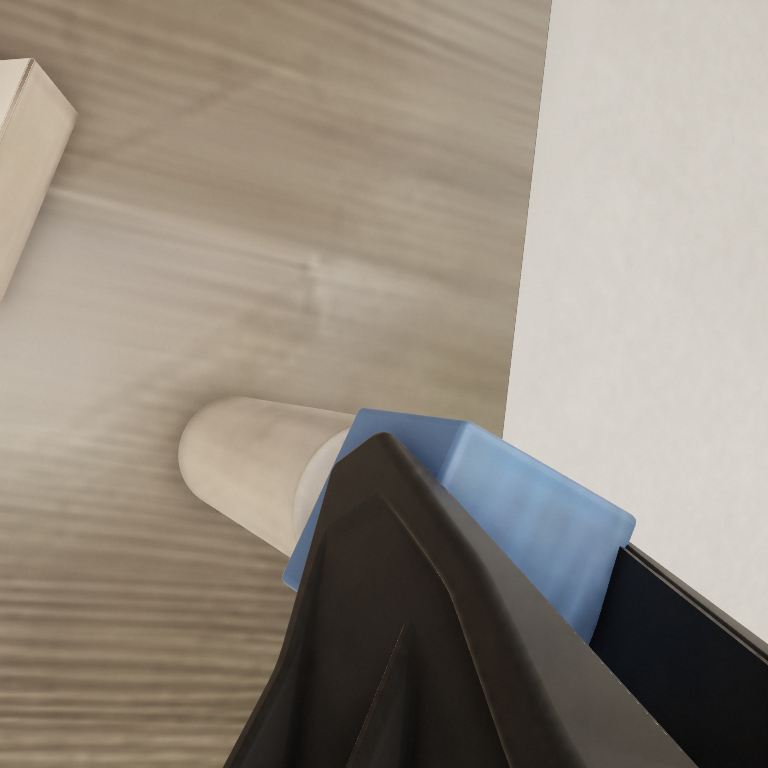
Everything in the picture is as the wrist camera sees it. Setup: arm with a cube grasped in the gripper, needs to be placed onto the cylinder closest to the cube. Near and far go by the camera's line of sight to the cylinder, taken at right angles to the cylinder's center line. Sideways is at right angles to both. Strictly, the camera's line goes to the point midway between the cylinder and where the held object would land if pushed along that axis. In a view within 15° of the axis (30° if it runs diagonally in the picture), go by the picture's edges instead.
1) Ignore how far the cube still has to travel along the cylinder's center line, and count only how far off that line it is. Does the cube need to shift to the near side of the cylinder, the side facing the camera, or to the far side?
far
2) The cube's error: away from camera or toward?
Toward the camera.
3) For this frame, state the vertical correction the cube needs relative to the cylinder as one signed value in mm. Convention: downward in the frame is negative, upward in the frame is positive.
+2 mm
